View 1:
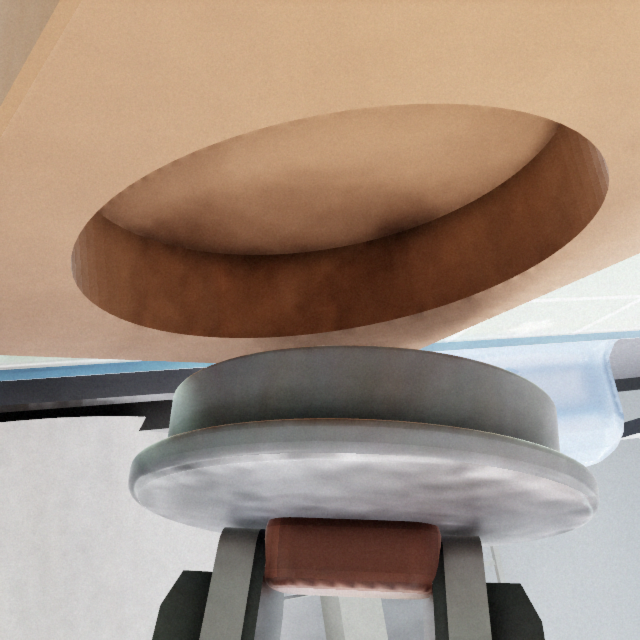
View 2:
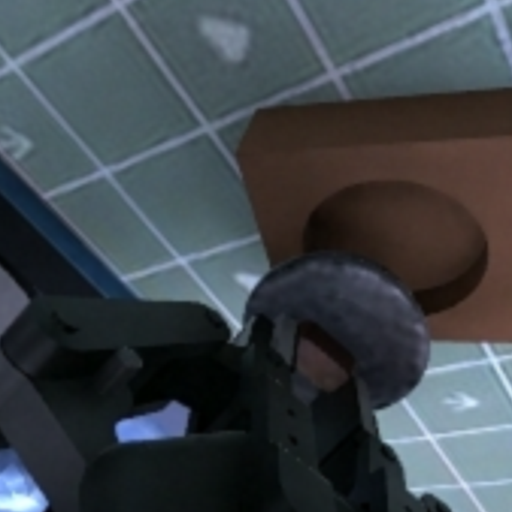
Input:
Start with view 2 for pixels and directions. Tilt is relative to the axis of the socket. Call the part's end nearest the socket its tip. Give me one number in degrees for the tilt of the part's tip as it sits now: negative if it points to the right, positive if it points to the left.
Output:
-5°
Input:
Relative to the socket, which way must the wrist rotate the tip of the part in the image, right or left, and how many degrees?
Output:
Left, 5 degrees
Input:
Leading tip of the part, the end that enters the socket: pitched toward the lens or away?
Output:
Away
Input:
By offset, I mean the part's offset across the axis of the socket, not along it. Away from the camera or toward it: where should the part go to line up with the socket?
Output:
Toward it
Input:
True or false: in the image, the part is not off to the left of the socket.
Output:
False
